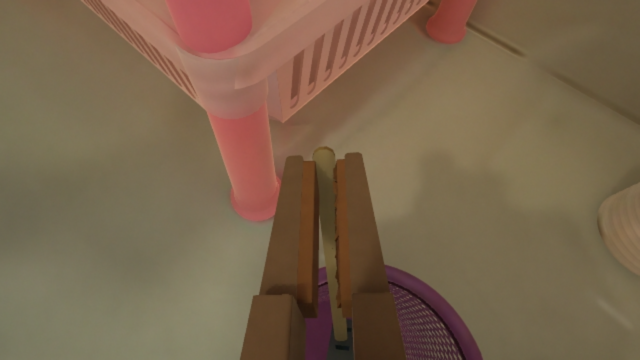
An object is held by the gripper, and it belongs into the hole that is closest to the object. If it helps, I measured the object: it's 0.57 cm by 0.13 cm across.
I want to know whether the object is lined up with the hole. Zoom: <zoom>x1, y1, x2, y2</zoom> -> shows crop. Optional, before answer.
<zoom>290, 260, 390, 360</zoom>
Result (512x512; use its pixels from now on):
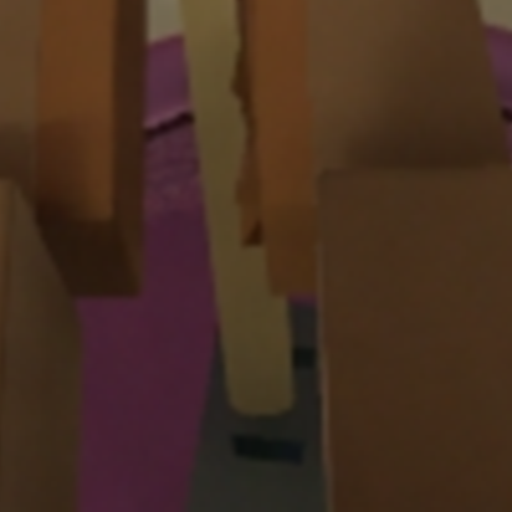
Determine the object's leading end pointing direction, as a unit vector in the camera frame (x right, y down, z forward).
[0.08, 0.76, 0.65]
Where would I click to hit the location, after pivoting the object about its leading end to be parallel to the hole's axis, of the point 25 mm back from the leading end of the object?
(241, 205)
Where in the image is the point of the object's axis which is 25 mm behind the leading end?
(249, 271)
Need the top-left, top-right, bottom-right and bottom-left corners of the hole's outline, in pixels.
(231, 434), (305, 442), (302, 464), (228, 456)
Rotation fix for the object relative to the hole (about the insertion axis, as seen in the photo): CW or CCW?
CW
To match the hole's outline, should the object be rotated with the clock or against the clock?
with
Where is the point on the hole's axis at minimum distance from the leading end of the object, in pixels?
(265, 436)
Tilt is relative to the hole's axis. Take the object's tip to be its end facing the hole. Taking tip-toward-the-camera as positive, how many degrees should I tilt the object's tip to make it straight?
14 degrees
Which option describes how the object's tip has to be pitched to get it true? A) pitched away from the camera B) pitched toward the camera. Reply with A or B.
B
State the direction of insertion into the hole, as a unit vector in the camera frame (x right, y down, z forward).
[0.10, 0.89, 0.45]
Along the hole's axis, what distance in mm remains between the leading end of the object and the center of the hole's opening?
2 mm
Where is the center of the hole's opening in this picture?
(266, 449)
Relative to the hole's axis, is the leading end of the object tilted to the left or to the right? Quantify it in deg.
0°
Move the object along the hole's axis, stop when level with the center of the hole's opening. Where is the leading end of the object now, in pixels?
(263, 419)
